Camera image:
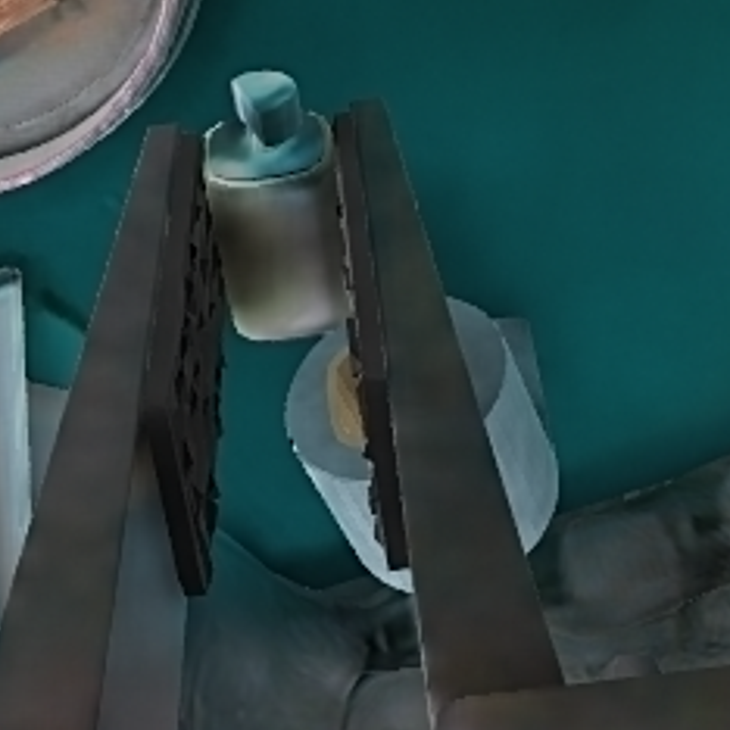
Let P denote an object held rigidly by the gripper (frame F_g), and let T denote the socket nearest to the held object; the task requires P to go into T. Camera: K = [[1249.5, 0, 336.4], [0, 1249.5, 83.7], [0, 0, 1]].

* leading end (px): (294, 306)
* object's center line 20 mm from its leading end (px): (272, 180)
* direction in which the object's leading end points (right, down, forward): [0.11, 0.85, 0.52]
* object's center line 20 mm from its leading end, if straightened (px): (231, 192)
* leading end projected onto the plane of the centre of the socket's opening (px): (353, 414)

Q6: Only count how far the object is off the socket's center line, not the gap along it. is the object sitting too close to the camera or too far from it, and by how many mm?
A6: too close to the camera, 1.8 mm

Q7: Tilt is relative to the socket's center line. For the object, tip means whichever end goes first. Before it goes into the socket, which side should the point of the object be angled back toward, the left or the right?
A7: It should be angled back toward the right.
